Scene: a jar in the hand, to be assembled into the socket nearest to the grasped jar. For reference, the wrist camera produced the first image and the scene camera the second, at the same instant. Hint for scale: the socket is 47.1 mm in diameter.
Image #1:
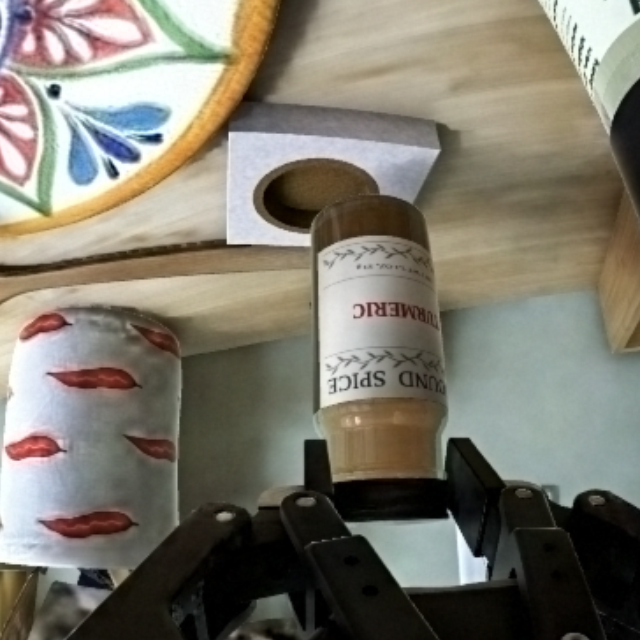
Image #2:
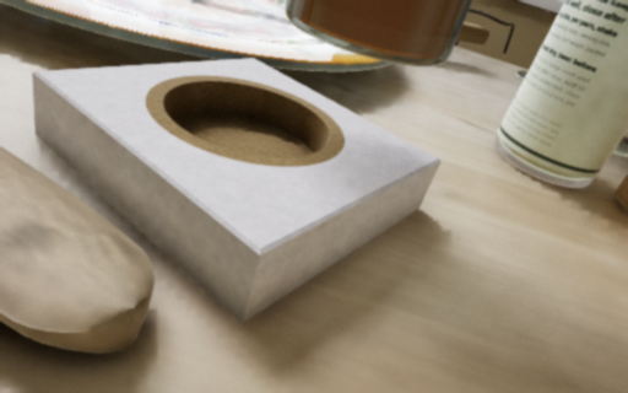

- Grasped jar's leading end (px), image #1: (368, 226)
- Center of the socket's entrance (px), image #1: (316, 199)
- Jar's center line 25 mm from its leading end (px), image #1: (372, 281)
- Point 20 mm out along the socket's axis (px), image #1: (318, 236)
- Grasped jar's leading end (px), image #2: (365, 39)
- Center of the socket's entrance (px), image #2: (250, 114)
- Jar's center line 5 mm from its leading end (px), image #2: (370, 20)
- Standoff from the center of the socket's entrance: 27.3 mm
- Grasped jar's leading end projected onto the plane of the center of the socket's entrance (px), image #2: (336, 129)
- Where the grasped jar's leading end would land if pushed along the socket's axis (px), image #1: (363, 173)

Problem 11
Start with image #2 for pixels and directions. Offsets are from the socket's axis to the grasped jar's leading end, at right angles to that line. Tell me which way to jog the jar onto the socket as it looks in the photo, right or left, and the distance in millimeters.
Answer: Left, 25.3 millimeters

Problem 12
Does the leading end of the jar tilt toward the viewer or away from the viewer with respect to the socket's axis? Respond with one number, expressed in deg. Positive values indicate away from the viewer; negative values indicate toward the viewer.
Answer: -0.5

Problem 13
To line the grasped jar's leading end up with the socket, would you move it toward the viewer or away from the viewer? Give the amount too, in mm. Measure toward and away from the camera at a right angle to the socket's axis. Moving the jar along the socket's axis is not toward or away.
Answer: 7.0 mm toward
